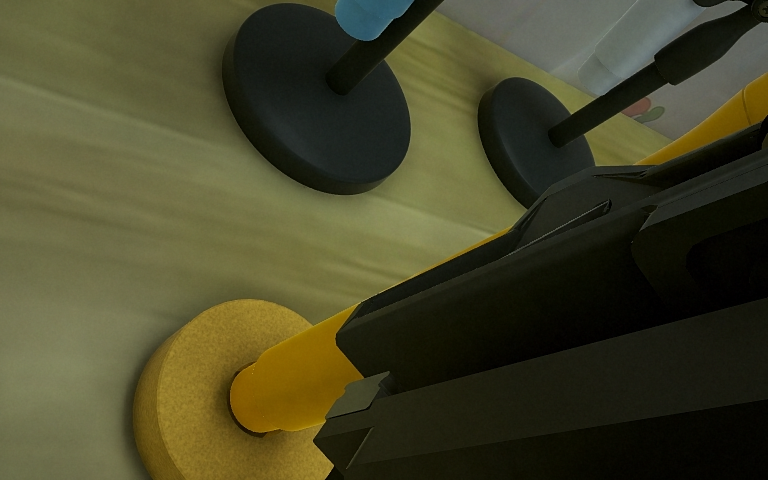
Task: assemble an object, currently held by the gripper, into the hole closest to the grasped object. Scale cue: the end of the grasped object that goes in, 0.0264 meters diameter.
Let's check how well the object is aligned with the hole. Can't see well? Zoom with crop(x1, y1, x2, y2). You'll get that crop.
crop(160, 270, 370, 480)
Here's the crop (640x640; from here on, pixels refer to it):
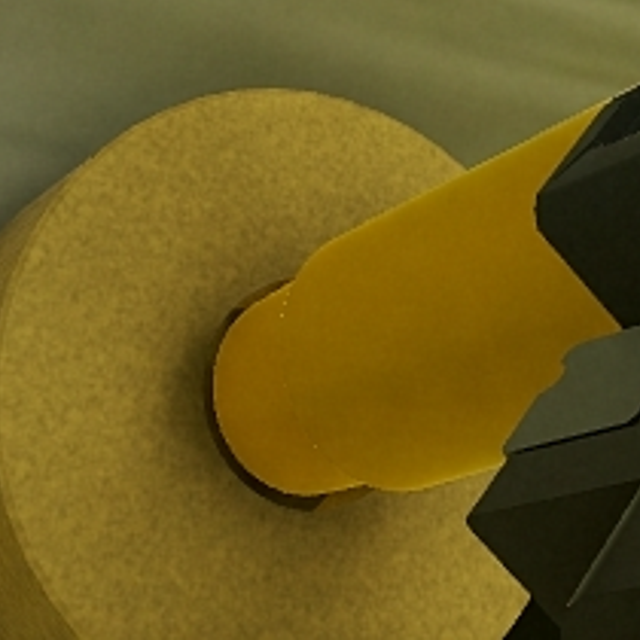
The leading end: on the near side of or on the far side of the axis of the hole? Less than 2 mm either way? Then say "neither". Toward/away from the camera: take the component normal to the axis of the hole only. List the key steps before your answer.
Leading end at [297, 394], hole at [311, 391]
Gap along the axis ≈ 4.8 mm
Pushed straight in, it lands at [279, 402]
Its miss has a component of 33.5 px to the near side
Scale that way ≈ 7.35 px/mm
Offset = 33.5 / 7.35 = 4.6 mm
Final answer: Near side
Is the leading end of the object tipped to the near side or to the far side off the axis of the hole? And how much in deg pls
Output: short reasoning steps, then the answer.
Leading end at [297, 394]
30 mm back along its center line: [449, 334]
If it were straight, that would be at [420, 338]
The difference has a component of 29.6 px to the far side
At about 7.71 px/mm, that's 29.6 / 7.71 = 3.8 mm
Its back end leans asin(3.8 / 30) = 7° that way, so its leading end points to the near side
Final answer: 7° to the near side
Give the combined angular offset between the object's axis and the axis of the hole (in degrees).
8
